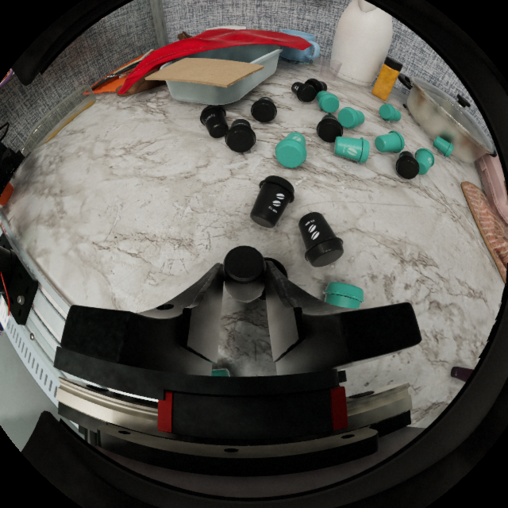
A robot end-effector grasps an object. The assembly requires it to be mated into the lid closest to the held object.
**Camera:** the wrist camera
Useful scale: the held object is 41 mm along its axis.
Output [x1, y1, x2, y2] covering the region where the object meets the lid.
[170, 200, 310, 340]
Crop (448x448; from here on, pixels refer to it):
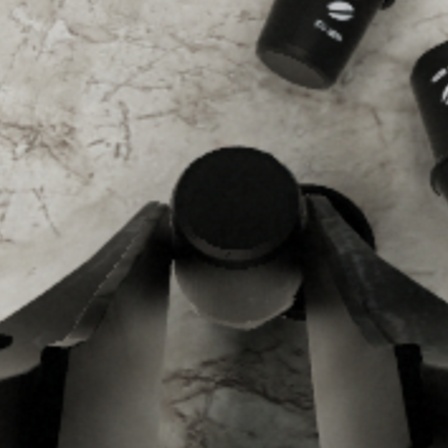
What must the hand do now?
Tilt the object's top 6° toward the bottom of the picture, pivoting on its bottom. Move the object 17.2 mm right and 6.9 mm toward the top of the picture. Then guide it straight in.
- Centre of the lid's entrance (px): [307, 249]
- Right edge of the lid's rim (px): [369, 249]
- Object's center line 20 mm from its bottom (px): [238, 239]
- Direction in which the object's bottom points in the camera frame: [-0.02, 0.44, 0.90]
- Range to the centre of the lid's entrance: 17.4 cm
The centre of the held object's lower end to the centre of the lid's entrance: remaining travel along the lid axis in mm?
Can't tell exactly from nearly end-on: about 0 to 16 mm. A look from the side would help.
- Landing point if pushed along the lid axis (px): [240, 275]
